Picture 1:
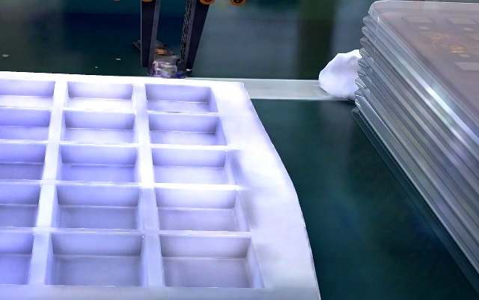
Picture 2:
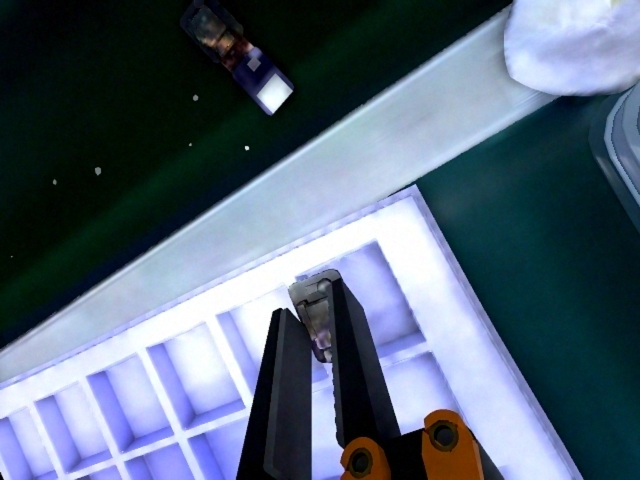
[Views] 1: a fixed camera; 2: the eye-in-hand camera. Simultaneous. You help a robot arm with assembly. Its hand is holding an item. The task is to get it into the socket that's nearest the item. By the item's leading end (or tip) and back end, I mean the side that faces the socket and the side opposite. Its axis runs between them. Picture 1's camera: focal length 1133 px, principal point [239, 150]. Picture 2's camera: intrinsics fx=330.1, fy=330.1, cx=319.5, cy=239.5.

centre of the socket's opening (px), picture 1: [180, 97]
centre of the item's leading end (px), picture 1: [167, 68]
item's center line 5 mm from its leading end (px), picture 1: [167, 61]
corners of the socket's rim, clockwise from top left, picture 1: [144, 82], [211, 85], [218, 112], [146, 109]
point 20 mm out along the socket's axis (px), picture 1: [182, 69]
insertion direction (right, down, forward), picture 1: [-0.07, 0.93, 0.36]
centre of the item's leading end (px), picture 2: [328, 316]
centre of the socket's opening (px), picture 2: [357, 307]
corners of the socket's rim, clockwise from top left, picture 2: [294, 276], [376, 237], [427, 340], [340, 373]
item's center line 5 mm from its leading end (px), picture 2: [325, 319]
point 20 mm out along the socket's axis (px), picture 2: [351, 319]
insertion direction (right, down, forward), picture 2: [0.25, -0.08, 0.96]
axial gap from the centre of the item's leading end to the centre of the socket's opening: 18.6 mm
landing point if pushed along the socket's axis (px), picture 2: [336, 305]
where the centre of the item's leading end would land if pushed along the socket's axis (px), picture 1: [165, 94]
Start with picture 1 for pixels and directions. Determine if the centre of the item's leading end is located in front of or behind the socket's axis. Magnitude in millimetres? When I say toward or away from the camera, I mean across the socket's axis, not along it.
behind, 4.6 mm
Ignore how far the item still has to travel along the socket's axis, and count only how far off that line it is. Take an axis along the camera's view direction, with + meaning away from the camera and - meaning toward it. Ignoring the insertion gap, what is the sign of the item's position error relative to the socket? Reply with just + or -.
+
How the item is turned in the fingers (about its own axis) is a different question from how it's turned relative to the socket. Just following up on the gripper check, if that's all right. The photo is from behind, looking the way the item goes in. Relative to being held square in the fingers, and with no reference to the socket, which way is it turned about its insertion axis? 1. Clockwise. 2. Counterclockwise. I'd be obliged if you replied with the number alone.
1
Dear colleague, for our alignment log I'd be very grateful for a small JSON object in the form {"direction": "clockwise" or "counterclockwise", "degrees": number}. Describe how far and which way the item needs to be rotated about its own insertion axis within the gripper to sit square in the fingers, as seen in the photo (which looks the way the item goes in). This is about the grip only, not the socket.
{"direction": "counterclockwise", "degrees": 5}
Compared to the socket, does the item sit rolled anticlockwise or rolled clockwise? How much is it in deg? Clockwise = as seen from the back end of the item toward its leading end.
clockwise, 4 degrees
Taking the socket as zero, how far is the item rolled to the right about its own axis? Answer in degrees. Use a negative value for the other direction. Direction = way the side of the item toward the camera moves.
-4
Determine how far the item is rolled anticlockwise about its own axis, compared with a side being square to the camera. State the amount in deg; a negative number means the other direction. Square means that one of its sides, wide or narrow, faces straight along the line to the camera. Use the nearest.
0
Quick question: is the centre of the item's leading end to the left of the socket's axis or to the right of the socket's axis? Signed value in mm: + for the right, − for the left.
-10.0
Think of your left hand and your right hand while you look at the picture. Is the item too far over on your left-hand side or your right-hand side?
It's too far over on the left-hand side.
